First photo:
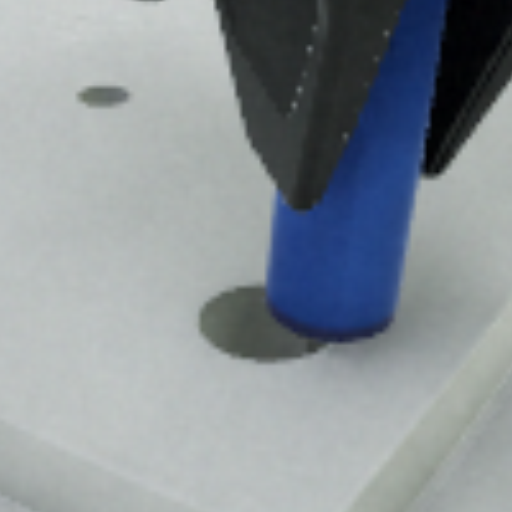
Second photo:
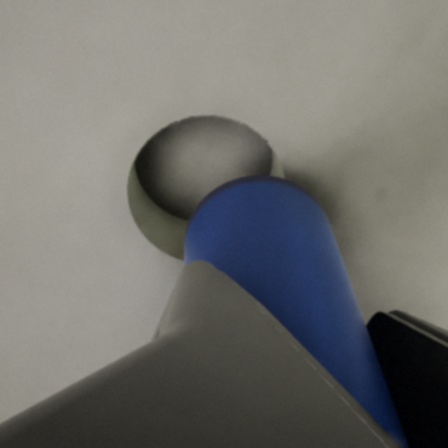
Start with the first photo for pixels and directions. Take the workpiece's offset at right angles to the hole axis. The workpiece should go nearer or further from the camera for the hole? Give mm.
Nearer, 1.0 mm.

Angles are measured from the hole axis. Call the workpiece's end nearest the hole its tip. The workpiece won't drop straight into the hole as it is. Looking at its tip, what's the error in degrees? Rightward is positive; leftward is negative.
-3.3°

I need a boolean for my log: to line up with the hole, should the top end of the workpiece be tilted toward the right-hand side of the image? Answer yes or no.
no

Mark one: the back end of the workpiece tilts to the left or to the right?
right

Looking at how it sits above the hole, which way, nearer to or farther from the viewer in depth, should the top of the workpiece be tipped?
Away from the viewer

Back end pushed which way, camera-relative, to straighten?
Away from the camera.

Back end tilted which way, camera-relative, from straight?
Toward the camera.

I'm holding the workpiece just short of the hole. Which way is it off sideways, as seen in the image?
Right.

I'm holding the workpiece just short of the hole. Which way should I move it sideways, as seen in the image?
Left.
